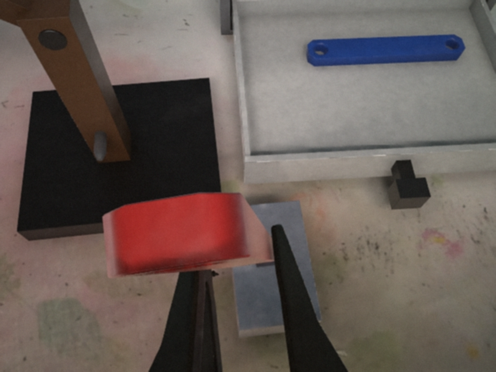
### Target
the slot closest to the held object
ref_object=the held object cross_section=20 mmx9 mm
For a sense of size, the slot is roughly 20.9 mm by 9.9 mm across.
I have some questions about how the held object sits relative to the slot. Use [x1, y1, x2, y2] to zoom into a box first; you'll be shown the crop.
[160, 152, 380, 372]
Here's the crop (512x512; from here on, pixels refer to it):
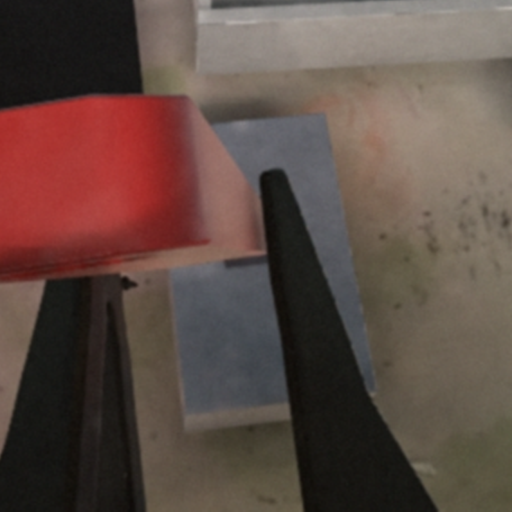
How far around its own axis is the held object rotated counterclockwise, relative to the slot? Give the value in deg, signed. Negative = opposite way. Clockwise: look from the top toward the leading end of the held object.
1
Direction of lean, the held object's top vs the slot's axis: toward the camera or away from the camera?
toward
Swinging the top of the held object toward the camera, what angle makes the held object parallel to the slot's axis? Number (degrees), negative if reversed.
-17
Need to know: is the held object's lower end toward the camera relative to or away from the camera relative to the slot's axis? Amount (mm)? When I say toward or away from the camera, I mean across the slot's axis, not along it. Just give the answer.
15.2 mm toward
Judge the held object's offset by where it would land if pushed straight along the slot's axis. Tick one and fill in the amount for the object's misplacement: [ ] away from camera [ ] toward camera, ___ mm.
Toward camera, 15.2 mm
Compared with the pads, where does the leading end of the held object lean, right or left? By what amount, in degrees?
0°
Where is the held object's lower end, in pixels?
(223, 238)
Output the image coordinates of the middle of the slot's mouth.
(263, 244)
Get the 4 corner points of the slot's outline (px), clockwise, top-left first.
(219, 230), (300, 221), (306, 259), (224, 268)
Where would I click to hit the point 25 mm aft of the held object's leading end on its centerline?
(213, 235)
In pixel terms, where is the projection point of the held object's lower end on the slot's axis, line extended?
(279, 179)
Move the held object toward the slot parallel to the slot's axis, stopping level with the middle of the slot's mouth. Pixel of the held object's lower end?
(215, 295)
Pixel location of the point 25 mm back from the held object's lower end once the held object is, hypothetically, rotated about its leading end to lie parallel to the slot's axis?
(228, 197)
